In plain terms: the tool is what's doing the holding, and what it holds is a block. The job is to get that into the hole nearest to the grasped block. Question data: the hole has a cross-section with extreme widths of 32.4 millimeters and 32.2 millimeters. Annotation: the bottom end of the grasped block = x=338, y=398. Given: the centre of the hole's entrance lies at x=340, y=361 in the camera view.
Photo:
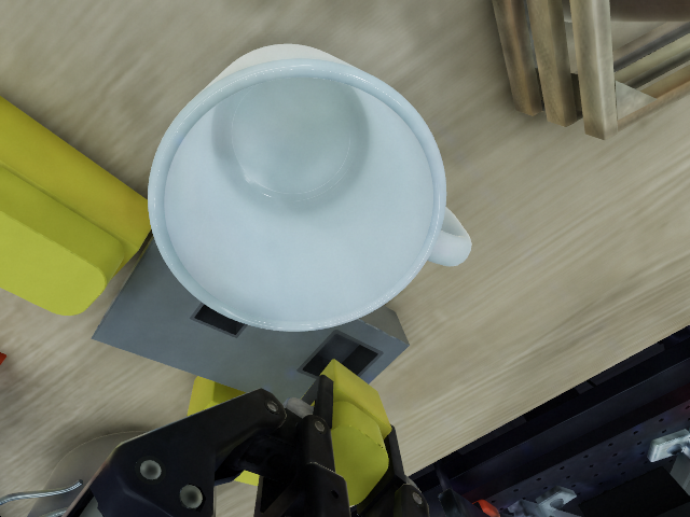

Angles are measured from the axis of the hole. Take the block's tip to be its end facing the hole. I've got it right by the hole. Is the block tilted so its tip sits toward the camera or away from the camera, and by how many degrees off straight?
Tip away from the camera, 28.4°

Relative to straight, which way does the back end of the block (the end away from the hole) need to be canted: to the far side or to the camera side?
Far side

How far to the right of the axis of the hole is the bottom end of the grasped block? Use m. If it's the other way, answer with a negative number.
-0.005

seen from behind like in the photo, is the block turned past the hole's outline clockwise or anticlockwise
clockwise

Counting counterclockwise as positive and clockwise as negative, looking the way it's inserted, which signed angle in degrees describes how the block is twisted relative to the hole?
-3.1°
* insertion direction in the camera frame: [-0.17, -0.52, 0.83]
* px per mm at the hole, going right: 1.7
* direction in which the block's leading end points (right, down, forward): [-0.08, -0.07, 0.99]
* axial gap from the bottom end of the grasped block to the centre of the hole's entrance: 0.023 m
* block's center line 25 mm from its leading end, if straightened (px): x=346, y=442
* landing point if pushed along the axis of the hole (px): x=332, y=365
